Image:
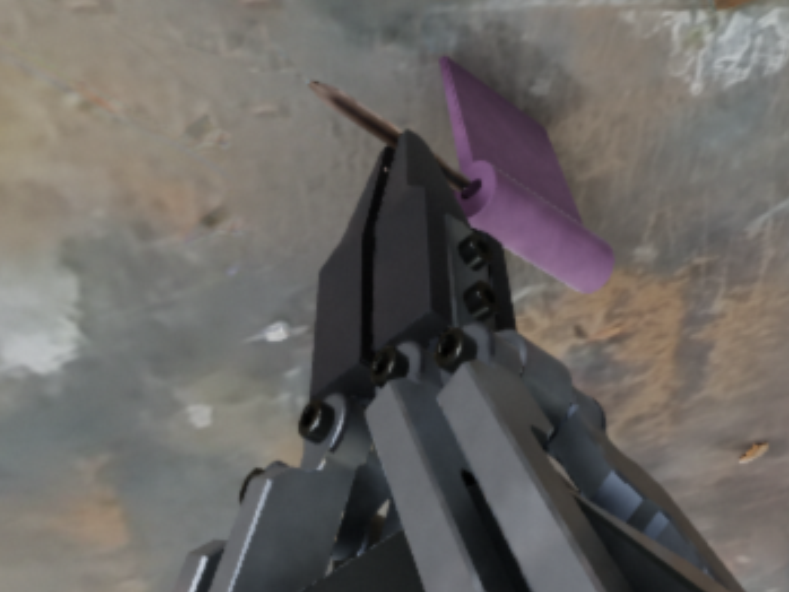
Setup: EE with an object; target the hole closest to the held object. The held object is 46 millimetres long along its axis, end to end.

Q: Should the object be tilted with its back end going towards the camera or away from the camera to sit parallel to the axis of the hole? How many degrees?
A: Towards, 4 degrees
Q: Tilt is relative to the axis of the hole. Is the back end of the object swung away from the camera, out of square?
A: Yes
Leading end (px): [465, 185]
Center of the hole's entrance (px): [471, 189]
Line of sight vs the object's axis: 56 degrees
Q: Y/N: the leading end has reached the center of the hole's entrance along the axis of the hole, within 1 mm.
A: Yes
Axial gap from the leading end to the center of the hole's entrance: 0 mm
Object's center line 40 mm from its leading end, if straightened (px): [333, 101]
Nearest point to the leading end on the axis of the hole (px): [470, 188]
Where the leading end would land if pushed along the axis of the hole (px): [465, 186]
